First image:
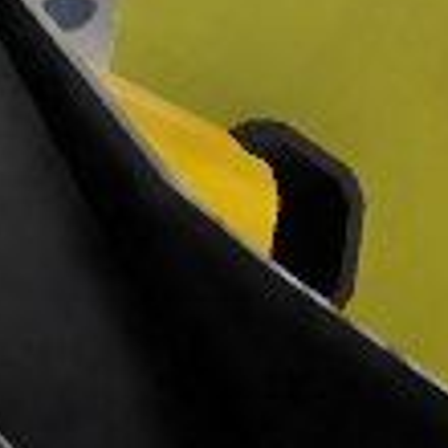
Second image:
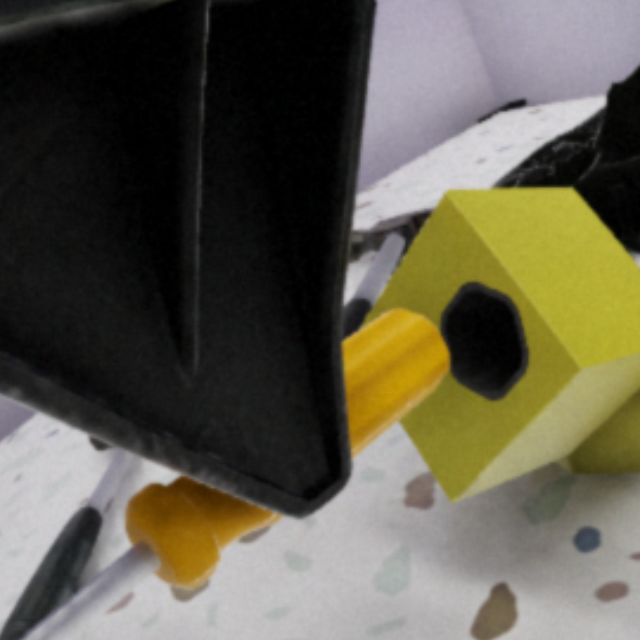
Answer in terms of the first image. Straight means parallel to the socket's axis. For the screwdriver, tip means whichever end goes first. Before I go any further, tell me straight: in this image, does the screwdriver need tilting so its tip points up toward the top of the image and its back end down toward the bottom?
Yes
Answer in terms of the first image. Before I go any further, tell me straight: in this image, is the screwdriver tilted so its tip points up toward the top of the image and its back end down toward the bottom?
No
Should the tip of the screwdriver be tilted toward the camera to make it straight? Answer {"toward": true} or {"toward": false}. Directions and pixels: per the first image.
{"toward": false}
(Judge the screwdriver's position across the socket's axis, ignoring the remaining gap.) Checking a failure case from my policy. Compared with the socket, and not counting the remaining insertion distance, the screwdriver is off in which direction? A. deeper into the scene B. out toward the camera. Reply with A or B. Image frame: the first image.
B
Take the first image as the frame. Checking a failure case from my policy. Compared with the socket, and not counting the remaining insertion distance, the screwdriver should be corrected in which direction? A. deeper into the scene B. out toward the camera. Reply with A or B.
A
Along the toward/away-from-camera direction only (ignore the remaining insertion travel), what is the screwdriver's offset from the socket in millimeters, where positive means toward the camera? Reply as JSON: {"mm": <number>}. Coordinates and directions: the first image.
{"mm": 2.0}
